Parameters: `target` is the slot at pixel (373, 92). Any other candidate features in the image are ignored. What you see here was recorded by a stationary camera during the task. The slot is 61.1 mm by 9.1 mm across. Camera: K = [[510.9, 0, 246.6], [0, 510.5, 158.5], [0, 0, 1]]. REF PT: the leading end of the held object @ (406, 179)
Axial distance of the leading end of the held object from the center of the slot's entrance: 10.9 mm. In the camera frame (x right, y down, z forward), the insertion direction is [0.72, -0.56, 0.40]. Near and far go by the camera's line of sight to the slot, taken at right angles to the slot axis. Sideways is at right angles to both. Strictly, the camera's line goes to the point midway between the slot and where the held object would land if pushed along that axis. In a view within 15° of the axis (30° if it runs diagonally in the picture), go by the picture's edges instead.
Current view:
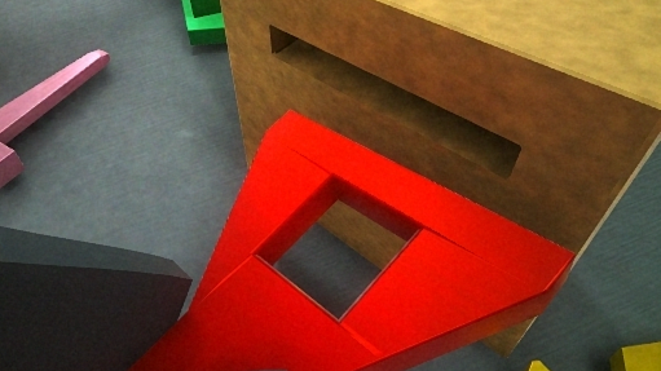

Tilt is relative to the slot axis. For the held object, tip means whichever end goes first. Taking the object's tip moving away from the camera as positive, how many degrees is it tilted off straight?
-6°
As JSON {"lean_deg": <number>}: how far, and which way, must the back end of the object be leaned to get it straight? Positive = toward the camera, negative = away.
{"lean_deg": 6}
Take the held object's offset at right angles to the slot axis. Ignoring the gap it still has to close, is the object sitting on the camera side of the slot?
Yes
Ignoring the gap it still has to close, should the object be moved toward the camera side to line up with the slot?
No
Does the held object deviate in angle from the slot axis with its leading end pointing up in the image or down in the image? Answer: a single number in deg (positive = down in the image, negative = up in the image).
-3
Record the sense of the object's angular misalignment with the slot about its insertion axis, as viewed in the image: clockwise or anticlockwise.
anticlockwise
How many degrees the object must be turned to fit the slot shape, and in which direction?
6° clockwise
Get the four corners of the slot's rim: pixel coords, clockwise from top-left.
(269, 23), (522, 146), (508, 180), (272, 55)
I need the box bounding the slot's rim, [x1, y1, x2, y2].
[269, 23, 522, 180]
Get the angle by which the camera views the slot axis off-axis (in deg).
51
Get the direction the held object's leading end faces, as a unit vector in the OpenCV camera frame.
[0.71, -0.64, 0.31]
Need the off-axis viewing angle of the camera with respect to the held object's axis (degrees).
61
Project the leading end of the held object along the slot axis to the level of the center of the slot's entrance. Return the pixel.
(438, 148)
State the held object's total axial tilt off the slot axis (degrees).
7
